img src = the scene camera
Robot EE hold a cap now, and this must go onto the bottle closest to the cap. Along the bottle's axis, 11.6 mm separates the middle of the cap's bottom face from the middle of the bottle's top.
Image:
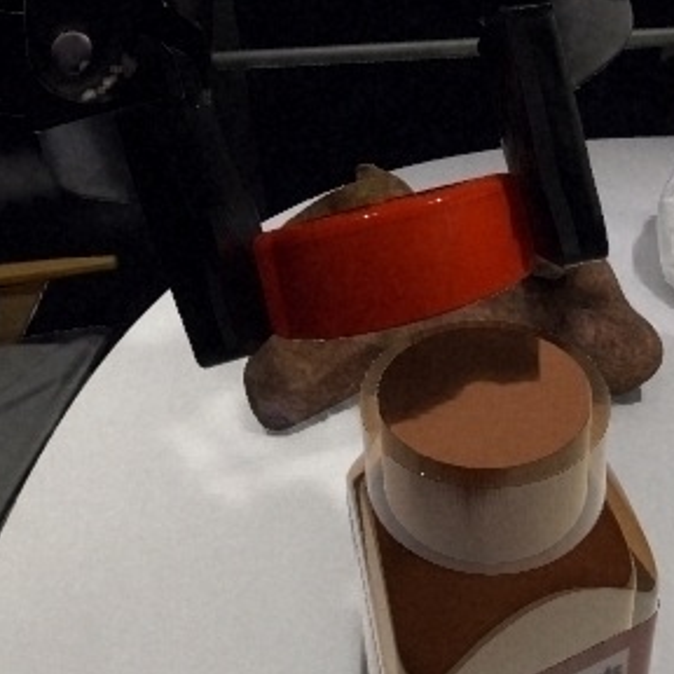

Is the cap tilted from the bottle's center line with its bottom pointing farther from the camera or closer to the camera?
closer
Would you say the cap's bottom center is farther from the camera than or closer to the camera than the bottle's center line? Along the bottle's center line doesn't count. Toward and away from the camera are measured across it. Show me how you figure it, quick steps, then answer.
Bottom at [407, 288], bottle at [481, 382]
Gap along the axis ≈ 11.6 mm
Pushed straight on, it lands at [411, 347]
Its miss has a component of 38.6 px farther from the camera
Scale that way ≈ 3.68 px/mm
Offset = 38.6 / 3.68 = 10.5 mm
=> farther
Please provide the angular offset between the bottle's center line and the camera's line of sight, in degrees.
52°
